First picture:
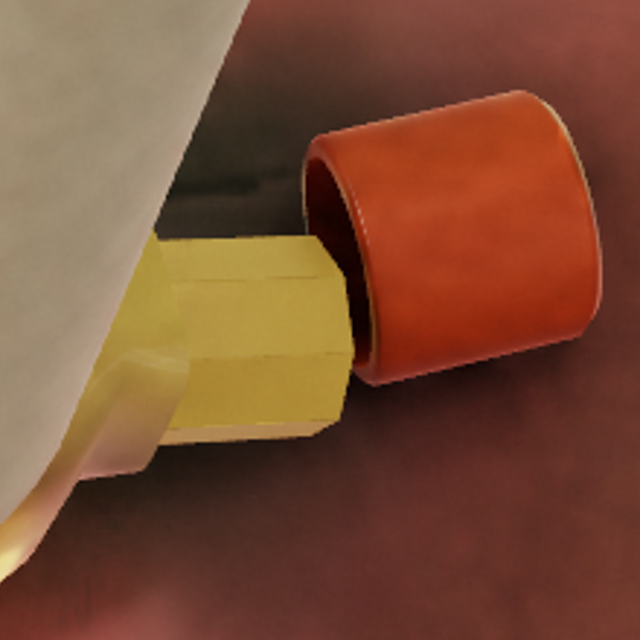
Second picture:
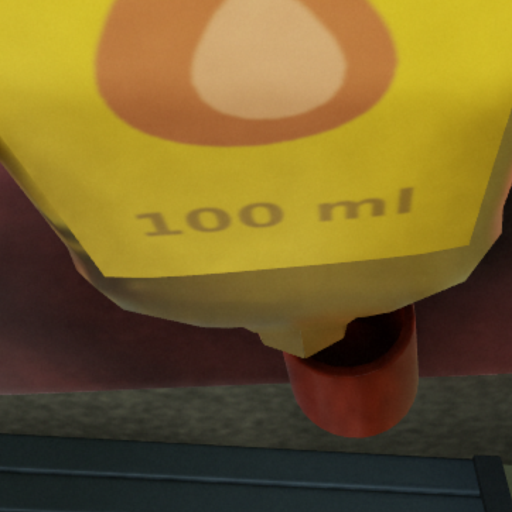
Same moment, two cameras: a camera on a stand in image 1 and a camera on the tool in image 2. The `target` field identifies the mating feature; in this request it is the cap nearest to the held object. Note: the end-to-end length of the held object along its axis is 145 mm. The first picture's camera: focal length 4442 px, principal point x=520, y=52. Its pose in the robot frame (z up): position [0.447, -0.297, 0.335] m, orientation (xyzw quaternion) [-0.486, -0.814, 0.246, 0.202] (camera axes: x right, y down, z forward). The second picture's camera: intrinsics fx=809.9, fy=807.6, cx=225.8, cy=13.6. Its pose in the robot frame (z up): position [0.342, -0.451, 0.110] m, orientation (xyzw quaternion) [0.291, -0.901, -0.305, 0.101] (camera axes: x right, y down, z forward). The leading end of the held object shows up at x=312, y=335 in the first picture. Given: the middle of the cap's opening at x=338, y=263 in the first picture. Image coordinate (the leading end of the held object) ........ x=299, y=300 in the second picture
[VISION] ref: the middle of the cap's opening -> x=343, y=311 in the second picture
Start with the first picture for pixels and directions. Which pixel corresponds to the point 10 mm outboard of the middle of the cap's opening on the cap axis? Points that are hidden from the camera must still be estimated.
x=217, y=291

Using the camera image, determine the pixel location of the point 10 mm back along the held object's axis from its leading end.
x=194, y=341

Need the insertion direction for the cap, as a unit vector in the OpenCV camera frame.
[0.94, -0.21, 0.26]

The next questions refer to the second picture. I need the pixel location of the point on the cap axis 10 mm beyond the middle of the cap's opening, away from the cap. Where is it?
x=338, y=271

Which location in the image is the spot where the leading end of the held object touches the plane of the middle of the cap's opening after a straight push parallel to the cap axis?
x=302, y=316

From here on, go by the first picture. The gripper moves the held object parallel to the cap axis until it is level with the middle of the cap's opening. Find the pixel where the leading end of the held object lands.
x=361, y=324

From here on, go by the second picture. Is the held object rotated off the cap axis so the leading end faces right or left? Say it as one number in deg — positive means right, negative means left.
-1.2

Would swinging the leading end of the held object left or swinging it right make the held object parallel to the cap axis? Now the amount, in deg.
1.2° right

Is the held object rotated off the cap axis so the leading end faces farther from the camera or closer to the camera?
farther

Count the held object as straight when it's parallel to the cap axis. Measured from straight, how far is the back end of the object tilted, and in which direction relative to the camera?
15.9°, toward the camera

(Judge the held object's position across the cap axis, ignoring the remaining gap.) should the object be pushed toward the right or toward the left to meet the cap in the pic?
toward the right

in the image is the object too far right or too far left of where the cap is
too far left
